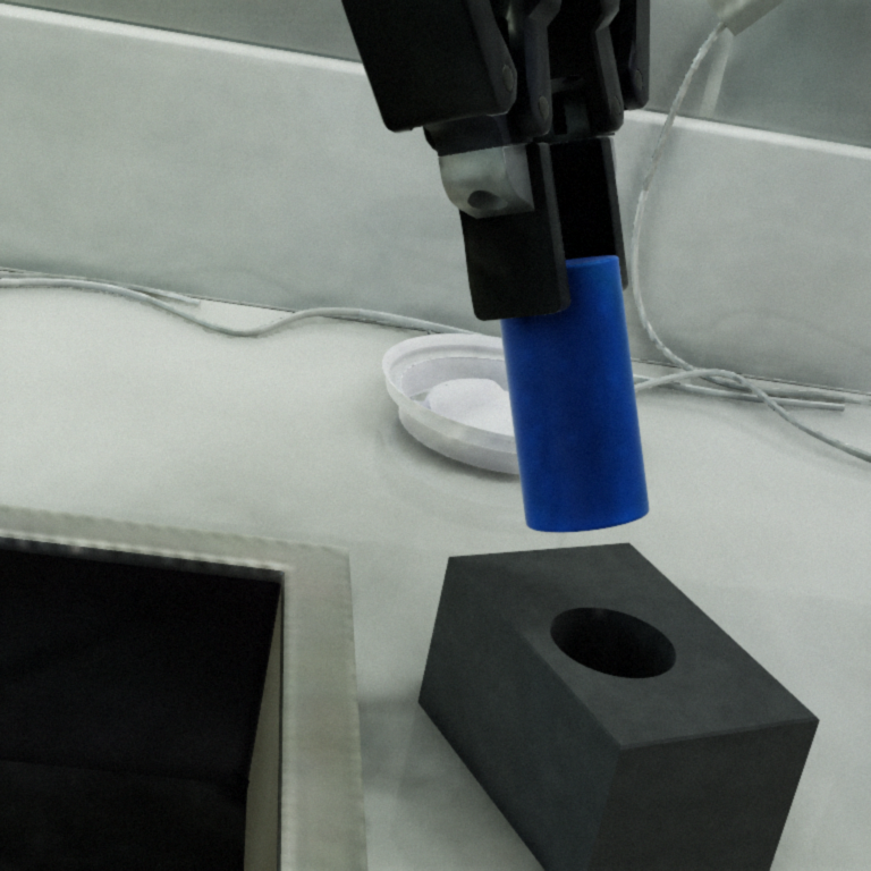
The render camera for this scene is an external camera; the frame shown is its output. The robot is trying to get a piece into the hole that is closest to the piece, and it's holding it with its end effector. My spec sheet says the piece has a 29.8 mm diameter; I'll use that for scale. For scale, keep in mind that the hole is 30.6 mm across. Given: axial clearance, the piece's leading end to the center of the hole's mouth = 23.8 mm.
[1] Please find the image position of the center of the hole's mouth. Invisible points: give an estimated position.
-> (613, 641)
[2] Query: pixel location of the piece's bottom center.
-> (587, 518)
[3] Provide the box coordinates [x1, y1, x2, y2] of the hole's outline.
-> [550, 607, 675, 678]
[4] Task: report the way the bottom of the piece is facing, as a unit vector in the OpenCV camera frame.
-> [0.13, 0.98, 0.14]
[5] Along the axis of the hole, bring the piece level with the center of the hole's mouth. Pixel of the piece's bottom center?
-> (566, 603)
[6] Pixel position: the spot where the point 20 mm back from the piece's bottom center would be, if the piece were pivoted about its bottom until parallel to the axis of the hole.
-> (606, 443)
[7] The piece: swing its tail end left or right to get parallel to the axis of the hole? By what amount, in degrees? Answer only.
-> Right, 21 deg
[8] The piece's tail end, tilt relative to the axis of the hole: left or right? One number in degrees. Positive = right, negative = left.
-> -21
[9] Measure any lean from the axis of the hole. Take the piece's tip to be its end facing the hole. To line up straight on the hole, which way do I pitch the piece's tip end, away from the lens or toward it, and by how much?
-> Away from the lens, 13°
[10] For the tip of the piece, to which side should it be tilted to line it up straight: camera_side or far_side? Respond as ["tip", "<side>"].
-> ["tip", "far_side"]
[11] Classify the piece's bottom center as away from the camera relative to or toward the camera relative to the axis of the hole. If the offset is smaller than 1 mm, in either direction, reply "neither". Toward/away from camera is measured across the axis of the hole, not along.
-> Away
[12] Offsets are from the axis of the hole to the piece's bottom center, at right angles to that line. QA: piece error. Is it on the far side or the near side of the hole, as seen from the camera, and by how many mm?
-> Far side, 12 mm
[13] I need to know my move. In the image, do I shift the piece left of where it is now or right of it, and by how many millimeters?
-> Right of it, 13 mm
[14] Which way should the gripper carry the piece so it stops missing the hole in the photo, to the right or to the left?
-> It should carry it to the right.
